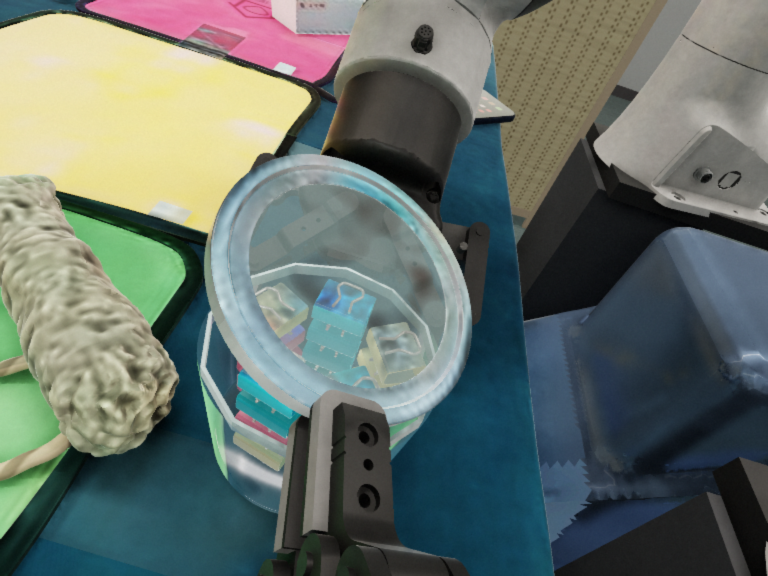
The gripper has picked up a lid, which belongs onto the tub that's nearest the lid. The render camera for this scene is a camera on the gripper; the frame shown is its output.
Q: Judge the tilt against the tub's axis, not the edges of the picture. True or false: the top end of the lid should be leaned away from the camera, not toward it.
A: True
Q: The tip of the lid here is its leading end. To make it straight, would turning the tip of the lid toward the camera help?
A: Yes
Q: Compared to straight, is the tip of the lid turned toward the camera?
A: No
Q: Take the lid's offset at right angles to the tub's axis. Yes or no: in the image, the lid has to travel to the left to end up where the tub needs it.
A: Yes
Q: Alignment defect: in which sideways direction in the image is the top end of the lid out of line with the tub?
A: Right
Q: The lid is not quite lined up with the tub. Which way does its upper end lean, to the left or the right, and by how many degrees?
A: To the right, 20°
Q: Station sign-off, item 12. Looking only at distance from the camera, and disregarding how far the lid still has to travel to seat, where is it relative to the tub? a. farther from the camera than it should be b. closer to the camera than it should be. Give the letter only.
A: a
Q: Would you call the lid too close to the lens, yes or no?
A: No
